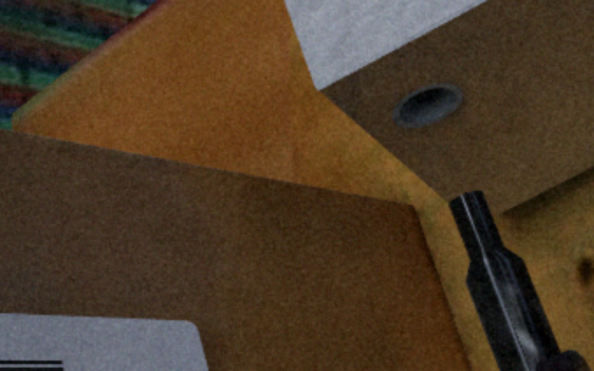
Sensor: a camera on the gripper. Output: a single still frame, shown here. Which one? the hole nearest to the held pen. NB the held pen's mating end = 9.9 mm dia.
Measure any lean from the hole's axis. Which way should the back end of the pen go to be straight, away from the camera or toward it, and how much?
Toward the camera, 9 degrees.
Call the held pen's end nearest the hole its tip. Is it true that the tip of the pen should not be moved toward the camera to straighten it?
Yes
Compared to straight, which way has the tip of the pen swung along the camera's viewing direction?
Toward the camera
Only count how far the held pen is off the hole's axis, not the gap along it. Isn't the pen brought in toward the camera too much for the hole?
Yes
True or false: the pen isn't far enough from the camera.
True
